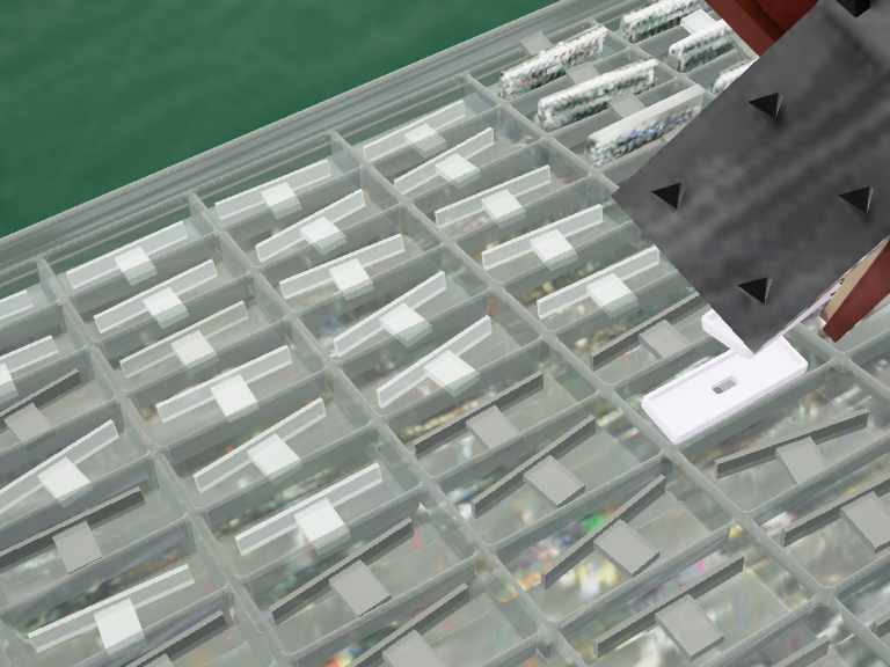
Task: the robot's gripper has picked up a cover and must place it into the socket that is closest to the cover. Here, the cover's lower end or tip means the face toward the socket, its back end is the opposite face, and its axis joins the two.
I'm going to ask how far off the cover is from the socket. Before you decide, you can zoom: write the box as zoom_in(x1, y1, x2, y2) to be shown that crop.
zoom_in(450, 150, 890, 590)
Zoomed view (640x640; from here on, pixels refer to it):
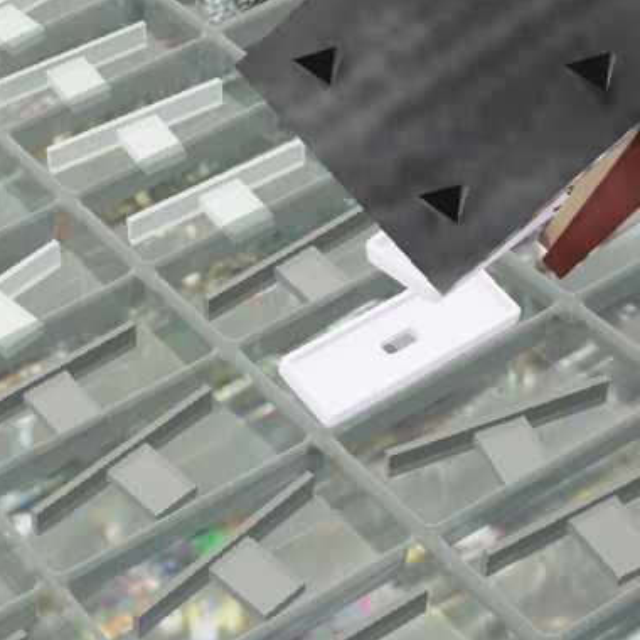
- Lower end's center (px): [502, 205]
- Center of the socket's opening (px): [501, 411]
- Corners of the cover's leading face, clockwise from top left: [364, 260], [565, 109], [638, 151], [434, 309]
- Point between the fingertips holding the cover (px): [564, 153]
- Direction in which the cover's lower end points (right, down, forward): [0.19, 0.68, 0.71]
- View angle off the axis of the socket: 45°
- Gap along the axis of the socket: 37 mm
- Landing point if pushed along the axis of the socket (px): [504, 413]
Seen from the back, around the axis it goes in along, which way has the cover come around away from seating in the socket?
Counterclockwise
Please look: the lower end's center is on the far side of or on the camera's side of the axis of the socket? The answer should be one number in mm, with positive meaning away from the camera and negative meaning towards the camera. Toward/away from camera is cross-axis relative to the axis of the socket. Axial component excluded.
0
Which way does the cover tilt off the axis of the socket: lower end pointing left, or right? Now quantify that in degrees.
Right, 1°
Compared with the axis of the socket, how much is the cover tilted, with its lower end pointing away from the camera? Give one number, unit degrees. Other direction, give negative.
6
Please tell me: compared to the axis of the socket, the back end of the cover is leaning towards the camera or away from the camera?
Towards
